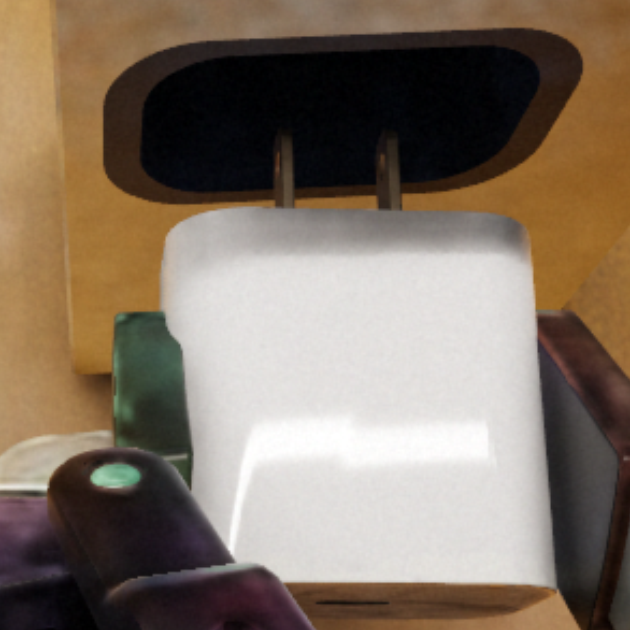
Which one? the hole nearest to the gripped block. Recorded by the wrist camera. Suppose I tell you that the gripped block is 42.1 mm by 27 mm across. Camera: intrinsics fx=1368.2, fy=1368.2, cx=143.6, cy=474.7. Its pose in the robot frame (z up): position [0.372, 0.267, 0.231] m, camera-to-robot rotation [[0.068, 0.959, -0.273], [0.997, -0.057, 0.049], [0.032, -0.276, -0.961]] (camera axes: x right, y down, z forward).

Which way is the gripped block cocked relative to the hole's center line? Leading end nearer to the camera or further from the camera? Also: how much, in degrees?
1° nearer

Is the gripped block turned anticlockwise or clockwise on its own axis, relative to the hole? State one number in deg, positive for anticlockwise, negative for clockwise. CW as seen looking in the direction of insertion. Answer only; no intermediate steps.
-1

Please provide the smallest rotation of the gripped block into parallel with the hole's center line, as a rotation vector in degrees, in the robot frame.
[0, -2, 4]

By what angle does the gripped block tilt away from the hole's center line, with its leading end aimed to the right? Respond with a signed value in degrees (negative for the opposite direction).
4

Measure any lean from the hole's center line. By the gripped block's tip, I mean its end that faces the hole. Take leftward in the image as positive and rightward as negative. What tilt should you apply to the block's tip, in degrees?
4°

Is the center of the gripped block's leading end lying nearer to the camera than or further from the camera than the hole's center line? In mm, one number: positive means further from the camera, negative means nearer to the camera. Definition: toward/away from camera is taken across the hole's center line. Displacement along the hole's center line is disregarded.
0

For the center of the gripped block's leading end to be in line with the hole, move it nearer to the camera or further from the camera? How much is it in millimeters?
0 mm

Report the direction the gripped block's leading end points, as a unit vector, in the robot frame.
[-1.00, 0.06, 0.03]

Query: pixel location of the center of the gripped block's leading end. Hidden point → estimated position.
(334, 134)

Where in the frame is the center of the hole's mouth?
(333, 125)

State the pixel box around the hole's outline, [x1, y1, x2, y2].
[140, 45, 540, 192]

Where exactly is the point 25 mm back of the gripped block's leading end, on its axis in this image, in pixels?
(342, 328)

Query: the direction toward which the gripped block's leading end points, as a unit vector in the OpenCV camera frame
[0.00, -0.97, 0.24]

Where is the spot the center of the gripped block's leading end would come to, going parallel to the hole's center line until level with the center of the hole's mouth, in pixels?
(333, 127)

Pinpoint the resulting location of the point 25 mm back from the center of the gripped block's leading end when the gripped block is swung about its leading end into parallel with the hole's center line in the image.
(357, 325)

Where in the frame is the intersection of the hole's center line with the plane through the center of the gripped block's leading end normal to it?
(334, 133)
